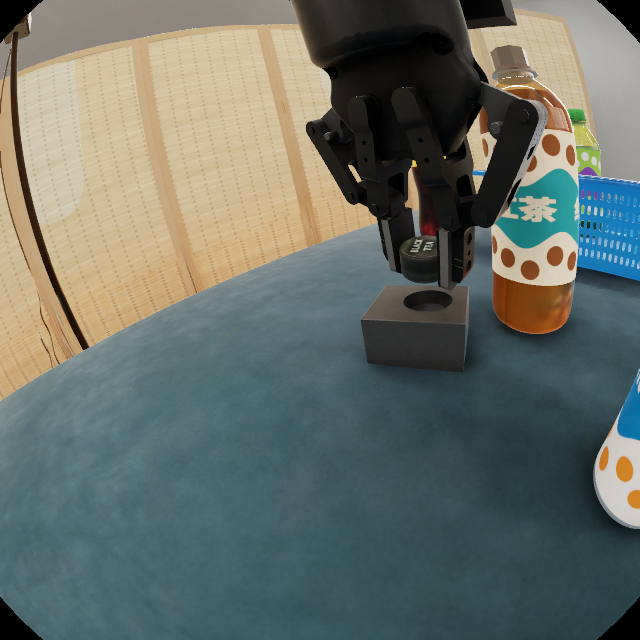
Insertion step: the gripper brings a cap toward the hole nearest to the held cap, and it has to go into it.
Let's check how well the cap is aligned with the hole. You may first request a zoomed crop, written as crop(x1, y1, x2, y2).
crop(380, 250, 480, 350)
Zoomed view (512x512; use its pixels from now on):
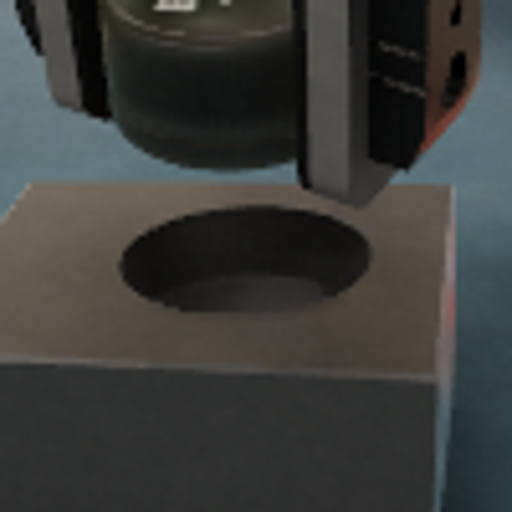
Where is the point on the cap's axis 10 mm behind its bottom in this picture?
(228, 26)
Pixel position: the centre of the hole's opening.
(245, 256)
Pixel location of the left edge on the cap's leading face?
(111, 108)
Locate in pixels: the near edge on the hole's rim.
(248, 314)
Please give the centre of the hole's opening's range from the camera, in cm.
18.6 cm
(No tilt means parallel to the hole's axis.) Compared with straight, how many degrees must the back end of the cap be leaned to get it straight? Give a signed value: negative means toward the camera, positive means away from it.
+14°
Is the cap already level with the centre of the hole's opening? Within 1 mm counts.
No
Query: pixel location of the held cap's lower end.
(235, 99)
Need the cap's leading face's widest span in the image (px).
248 px
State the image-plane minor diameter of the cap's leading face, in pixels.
137 px
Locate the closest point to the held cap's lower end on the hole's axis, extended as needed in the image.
(234, 104)
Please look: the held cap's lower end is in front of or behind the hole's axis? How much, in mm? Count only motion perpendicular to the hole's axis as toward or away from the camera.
Behind, 2 mm
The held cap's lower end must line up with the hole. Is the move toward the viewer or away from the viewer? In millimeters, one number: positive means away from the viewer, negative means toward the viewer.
-2
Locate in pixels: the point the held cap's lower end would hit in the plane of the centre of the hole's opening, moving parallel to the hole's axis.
(246, 250)
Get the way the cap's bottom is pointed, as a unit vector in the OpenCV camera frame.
[0.28, 0.74, 0.61]
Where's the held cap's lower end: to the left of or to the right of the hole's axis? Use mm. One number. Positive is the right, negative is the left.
0
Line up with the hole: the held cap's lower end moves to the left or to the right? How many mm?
0 mm
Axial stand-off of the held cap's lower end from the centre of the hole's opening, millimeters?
20 mm
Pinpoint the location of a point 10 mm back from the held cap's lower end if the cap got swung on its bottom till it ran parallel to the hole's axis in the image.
(228, 18)
